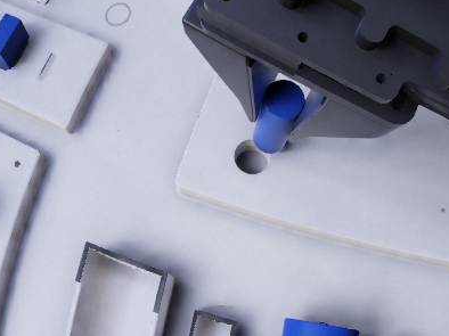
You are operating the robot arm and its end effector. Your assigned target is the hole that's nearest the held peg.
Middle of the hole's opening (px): (252, 156)
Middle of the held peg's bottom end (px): (269, 137)
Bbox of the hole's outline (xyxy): [234, 139, 269, 174]
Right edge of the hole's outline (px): (269, 158)
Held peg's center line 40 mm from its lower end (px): (281, 107)
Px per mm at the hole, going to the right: 2.1
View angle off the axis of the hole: 20°
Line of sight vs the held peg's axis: 18°
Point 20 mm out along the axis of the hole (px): (253, 140)
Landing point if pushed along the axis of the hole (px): (268, 140)
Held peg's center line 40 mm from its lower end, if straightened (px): (275, 98)

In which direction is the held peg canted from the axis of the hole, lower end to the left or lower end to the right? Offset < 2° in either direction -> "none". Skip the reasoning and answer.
Left

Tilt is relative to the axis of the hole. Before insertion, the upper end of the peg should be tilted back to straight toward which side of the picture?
Left

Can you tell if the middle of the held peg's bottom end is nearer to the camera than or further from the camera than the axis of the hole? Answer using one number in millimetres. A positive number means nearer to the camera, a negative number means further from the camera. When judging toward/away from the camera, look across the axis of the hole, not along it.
-8.9

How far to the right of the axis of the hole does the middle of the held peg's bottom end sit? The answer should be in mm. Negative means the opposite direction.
7.2

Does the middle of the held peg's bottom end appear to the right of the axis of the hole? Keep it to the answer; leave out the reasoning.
Yes

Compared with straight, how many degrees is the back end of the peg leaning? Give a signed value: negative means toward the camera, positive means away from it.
-5°
